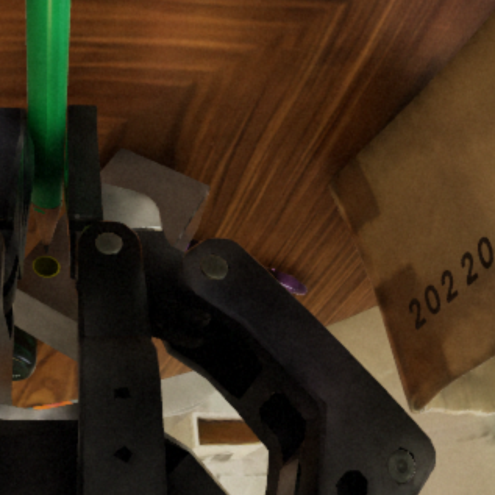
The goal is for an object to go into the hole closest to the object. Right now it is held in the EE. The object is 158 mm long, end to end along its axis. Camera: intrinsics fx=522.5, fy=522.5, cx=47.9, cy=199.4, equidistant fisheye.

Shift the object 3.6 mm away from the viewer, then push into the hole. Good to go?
No. That move goes the wrong way. Move the object 3.6 mm toward the viewer. Then push it straight in.

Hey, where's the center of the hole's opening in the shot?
[46, 266]

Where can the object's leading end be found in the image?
[46, 253]

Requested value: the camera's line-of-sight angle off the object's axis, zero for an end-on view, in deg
37.2°

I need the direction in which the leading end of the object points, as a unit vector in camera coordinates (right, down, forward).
[-0.01, 0.68, 0.73]

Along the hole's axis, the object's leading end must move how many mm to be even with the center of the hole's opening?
2.1 mm

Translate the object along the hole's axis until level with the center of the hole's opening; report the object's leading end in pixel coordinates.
[46, 257]

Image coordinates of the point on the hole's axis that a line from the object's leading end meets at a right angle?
[46, 262]

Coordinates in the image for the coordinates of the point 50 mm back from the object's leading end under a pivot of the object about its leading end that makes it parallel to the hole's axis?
[46, 123]
